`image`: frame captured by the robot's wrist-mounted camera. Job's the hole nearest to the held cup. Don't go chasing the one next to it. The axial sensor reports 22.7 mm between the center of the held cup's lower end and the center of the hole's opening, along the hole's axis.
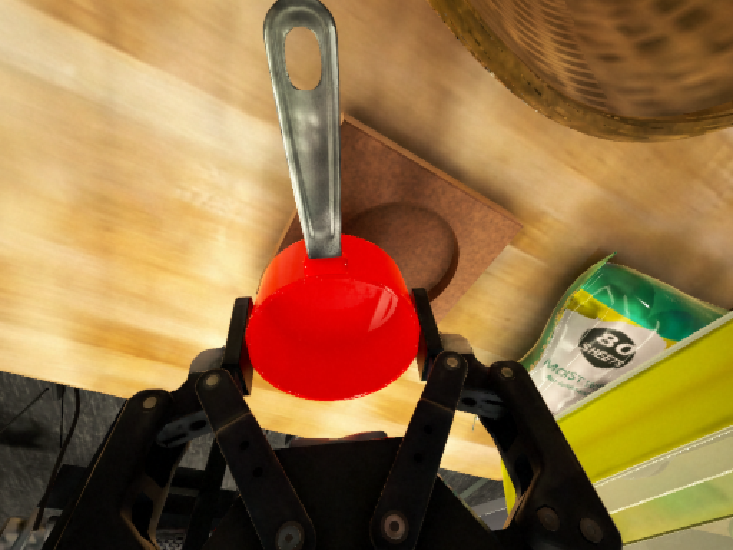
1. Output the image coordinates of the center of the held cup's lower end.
(333, 295)
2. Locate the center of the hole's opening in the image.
(393, 264)
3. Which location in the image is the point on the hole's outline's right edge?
(459, 255)
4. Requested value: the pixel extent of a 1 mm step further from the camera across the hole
1.5
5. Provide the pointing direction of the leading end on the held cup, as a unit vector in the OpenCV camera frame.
[-0.09, -0.56, 0.82]
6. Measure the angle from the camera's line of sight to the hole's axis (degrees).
34°
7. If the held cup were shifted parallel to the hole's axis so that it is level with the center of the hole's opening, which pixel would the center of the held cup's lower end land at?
(333, 270)
